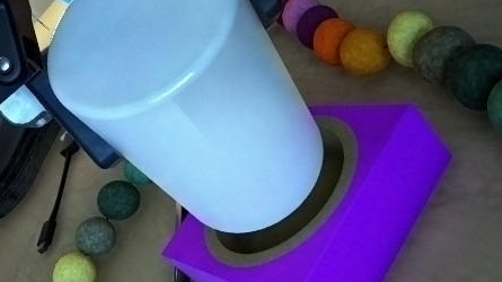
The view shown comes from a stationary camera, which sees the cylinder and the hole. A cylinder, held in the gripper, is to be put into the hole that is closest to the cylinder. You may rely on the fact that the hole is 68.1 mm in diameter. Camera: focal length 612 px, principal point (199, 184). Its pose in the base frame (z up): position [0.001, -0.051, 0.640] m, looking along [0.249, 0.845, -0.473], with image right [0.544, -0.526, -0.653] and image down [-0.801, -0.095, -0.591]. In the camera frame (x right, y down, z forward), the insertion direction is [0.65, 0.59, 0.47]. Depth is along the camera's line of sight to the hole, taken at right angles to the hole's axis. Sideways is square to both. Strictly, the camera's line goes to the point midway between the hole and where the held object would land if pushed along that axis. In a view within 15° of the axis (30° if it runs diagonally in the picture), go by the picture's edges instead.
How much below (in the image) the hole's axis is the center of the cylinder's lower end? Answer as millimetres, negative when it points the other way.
1
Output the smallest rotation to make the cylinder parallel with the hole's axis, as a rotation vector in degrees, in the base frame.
[-23, 5, 0]
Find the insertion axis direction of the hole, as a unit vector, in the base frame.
[0.00, 0.00, -1.00]
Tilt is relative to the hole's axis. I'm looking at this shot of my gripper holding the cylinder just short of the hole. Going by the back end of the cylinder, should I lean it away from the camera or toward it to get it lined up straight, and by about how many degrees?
Away from the camera, 23°
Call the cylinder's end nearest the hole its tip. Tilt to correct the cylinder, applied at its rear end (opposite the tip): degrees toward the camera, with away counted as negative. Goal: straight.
-23°
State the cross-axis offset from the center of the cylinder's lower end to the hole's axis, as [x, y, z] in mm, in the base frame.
[0.3, -1.0, 0.0]
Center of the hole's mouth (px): (275, 187)
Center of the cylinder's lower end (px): (250, 164)
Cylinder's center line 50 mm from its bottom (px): (198, 99)
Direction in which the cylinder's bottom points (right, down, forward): [0.44, 0.44, 0.78]
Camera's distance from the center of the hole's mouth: 26.6 cm
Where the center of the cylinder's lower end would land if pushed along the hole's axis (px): (273, 187)
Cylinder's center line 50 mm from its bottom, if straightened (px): (169, 85)
